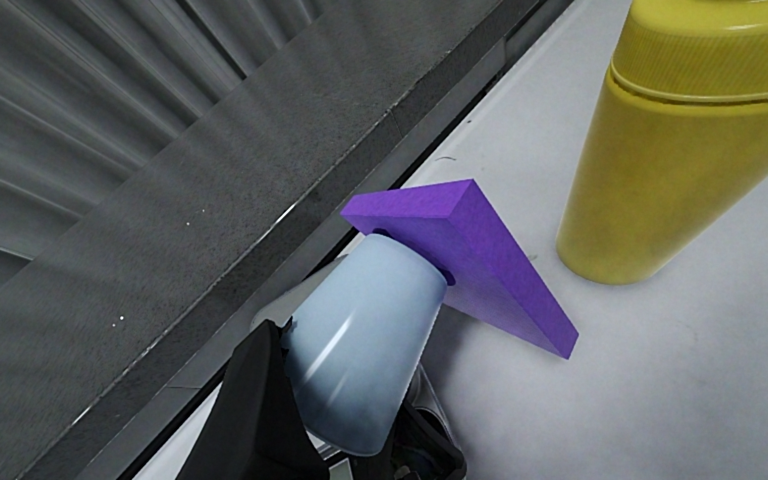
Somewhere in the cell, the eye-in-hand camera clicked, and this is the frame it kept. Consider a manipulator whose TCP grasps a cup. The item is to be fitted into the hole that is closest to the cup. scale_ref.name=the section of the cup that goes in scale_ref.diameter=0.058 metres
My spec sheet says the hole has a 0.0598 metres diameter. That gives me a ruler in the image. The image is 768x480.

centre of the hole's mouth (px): (411,258)
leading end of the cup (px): (406,260)
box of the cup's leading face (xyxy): [368, 232, 448, 287]
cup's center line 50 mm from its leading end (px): (357,335)
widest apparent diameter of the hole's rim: 99 px
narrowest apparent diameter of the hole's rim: 23 px
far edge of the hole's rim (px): (406,265)
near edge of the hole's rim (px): (419,246)
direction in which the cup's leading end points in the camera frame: [0.56, -0.79, 0.25]
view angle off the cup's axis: 77°
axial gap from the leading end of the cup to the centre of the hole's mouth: 0.005 m
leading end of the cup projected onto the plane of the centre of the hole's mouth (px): (410,254)

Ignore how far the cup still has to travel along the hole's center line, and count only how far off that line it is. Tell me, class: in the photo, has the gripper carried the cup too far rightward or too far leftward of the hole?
It has carried it too far leftward.

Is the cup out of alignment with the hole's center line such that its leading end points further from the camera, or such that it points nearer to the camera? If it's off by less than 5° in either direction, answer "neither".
neither

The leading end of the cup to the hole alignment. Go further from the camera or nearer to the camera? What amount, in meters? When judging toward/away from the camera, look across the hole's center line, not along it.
Can't tell exactly from this view: probably between 0.003 m nearer and 0.009 m further. I'd look again from closer, or from another side.
